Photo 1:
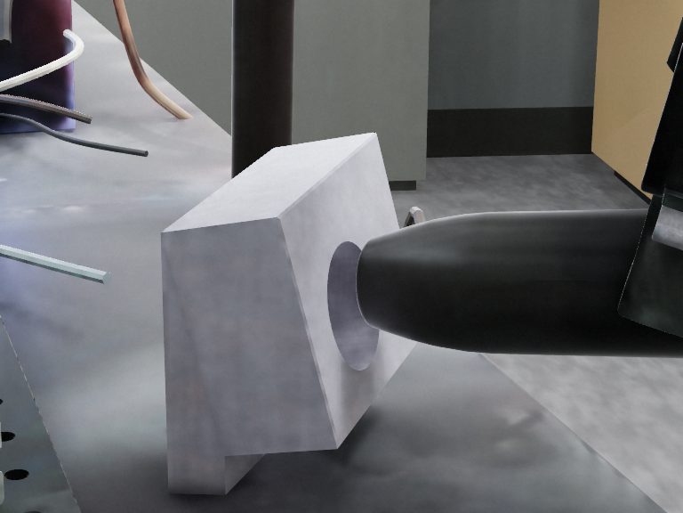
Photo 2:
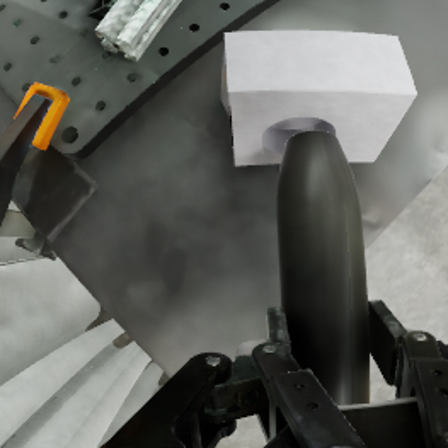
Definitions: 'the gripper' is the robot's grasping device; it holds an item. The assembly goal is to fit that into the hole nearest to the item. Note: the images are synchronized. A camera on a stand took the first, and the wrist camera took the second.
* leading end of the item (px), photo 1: (369, 282)
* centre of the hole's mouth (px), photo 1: (354, 305)
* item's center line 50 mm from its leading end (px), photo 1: (538, 283)
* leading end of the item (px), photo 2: (311, 139)
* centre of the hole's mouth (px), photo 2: (298, 137)
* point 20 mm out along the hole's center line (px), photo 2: (303, 174)
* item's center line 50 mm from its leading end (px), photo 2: (320, 243)
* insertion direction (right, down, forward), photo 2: [-0.05, -0.99, 0.16]
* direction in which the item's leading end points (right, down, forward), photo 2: [-0.04, -1.00, 0.05]
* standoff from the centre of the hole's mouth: 4 mm
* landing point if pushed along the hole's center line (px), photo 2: (310, 132)
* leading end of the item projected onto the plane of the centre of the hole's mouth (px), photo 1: (356, 284)

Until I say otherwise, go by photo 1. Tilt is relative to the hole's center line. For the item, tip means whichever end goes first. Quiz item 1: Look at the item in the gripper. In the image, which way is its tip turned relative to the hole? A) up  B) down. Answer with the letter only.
A

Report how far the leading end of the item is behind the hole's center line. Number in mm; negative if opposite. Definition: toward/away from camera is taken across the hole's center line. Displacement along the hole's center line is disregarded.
3

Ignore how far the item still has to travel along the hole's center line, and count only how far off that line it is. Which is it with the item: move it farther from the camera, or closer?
Move it closer to the camera, 3 mm.
